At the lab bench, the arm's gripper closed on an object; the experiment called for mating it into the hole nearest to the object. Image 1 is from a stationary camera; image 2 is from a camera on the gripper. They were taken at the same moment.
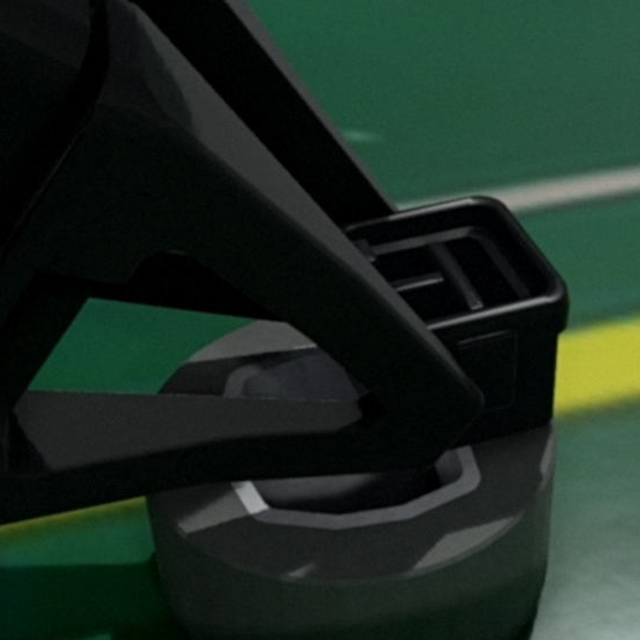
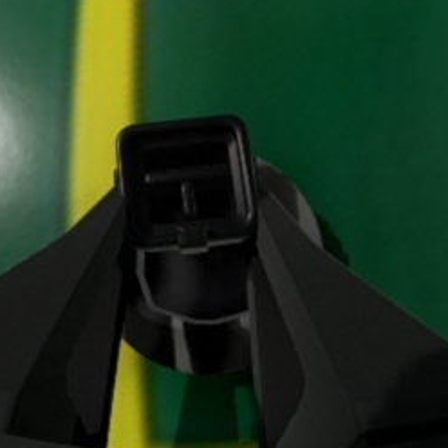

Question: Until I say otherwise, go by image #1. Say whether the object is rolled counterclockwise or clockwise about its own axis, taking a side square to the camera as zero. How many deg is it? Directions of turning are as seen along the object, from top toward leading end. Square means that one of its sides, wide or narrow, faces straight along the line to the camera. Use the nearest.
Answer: Counterclockwise, 21°
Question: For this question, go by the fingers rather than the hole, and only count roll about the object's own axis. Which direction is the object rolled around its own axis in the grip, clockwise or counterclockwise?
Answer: Counterclockwise
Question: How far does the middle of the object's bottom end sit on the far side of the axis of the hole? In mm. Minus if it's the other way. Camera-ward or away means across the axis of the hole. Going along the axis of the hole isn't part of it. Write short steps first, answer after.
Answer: Leading end at [443, 390], hole at [349, 426]
Gap along the axis ≈ 0.4 mm
Pushed straight in, it lands at [443, 392]
Its miss has a component of 32.5 px to the far side
Scale that way ≈ 4.37 px/mm
Offset = 32.5 / 4.37 = 7.4 mm
So: 7.4
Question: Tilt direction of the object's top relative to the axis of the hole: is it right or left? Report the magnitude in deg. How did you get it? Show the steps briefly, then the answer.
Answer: Leading end at [443, 390]
20 mm back along its center line: [444, 281]
If it were straight, that would be at [444, 282]
The difference has a component of 0.4 px left
At about 7.0 px/mm, that's 0.4 / 7.0 = 0.1 mm
Its top leans asin(0.1 / 20) = 0° that way
So: 0°
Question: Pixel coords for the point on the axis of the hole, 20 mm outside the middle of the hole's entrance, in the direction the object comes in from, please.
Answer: [343, 318]
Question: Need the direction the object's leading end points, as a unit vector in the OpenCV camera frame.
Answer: [-0.01, 0.76, 0.65]
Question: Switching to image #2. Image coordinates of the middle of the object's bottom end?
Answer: [189, 199]
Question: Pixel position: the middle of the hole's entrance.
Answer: [206, 258]
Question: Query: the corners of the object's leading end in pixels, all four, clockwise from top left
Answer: [134, 157], [234, 146], [248, 241], [142, 253]
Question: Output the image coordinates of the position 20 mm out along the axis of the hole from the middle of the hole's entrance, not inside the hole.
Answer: [207, 251]
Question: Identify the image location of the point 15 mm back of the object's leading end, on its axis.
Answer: [187, 187]
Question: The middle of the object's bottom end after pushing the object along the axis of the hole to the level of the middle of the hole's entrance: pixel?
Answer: [189, 199]
